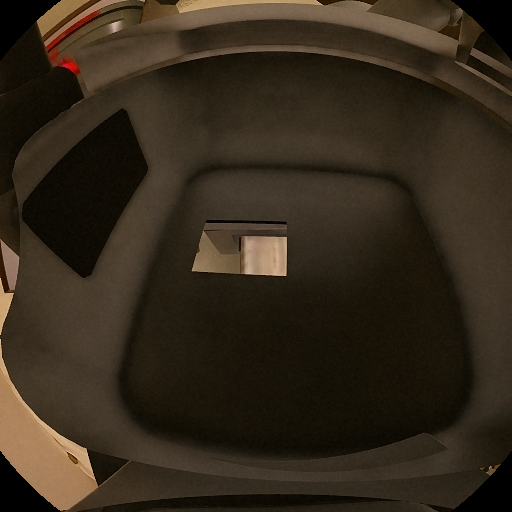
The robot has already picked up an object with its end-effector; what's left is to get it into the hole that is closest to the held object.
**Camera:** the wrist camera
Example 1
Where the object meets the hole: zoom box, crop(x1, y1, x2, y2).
crop(190, 170, 350, 330)
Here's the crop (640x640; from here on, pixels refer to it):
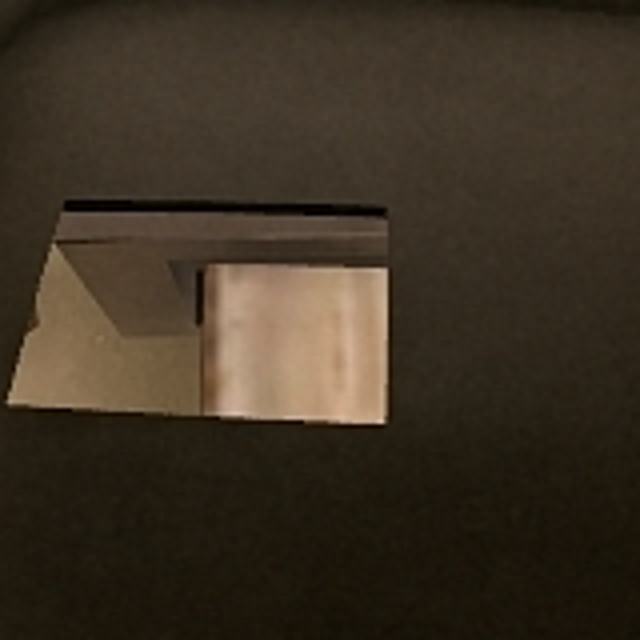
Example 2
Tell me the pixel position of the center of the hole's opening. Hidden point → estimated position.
(313, 294)
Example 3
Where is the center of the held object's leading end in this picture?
(331, 302)
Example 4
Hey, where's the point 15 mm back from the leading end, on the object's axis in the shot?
(334, 383)
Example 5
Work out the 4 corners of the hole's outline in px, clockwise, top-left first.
(165, 258), (461, 254), (432, 323), (194, 326)
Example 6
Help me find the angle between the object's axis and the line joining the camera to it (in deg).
71.2°
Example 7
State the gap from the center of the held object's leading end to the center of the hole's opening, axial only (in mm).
2.7 mm
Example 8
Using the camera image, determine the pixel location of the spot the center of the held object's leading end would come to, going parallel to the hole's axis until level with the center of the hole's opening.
(331, 288)
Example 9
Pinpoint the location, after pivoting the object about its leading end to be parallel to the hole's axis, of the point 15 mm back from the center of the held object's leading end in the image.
(333, 383)
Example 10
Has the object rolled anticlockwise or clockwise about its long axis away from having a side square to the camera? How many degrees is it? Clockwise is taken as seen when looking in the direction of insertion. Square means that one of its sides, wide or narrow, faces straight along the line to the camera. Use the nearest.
Clockwise, 10.0°
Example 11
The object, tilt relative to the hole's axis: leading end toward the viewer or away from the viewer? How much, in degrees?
Away, 0.2°
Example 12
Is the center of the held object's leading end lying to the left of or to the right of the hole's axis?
Right
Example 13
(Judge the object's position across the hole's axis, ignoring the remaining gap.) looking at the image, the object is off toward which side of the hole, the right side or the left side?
the right side
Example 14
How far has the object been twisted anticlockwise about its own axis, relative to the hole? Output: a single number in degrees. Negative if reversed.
-8.2
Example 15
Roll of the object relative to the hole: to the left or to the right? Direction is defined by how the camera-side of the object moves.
Right
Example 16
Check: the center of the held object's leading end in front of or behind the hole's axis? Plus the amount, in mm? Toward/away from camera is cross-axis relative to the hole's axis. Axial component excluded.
Can't tell exactly from this view: probably between 6.0 mm in front and 4.0 mm behind. I'd look again from closer, or from another side.
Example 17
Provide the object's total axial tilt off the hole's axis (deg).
0.8°
